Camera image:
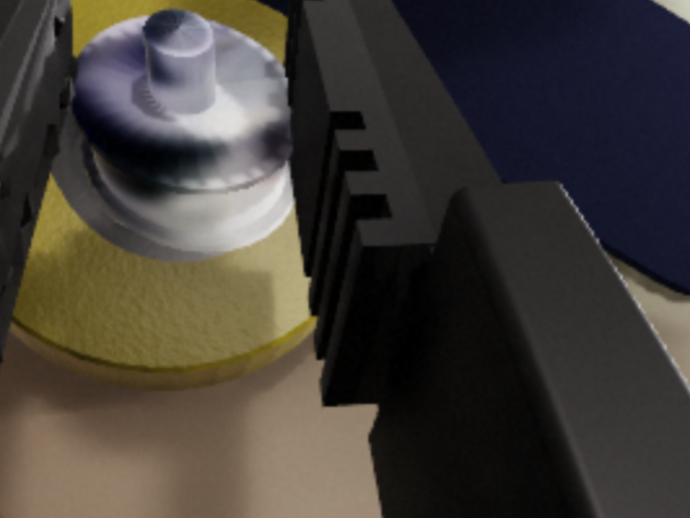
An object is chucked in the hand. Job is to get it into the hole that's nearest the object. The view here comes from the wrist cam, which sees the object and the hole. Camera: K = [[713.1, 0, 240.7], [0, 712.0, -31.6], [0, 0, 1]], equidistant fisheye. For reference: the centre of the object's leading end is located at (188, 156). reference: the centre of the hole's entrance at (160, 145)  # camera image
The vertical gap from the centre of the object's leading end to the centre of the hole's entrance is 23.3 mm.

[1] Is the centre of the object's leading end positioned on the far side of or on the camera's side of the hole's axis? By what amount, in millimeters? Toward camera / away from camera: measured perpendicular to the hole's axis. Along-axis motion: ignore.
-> Camera's side, 14.7 mm
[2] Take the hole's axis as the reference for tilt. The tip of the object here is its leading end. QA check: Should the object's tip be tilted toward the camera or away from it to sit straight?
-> The tip should be tilted 11° away from the camera.
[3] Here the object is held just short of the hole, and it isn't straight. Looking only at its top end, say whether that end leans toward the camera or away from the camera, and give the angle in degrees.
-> Away from the camera, 11°
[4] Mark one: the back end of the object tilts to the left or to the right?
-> left
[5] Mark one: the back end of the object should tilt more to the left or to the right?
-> right
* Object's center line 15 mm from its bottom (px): (186, 48)
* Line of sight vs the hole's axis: 30°
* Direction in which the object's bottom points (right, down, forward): [-0.04, 0.82, 0.57]
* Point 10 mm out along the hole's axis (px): (161, 106)
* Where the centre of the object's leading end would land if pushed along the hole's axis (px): (181, 241)
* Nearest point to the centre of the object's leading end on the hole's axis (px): (162, 44)
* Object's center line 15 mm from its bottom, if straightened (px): (195, 72)
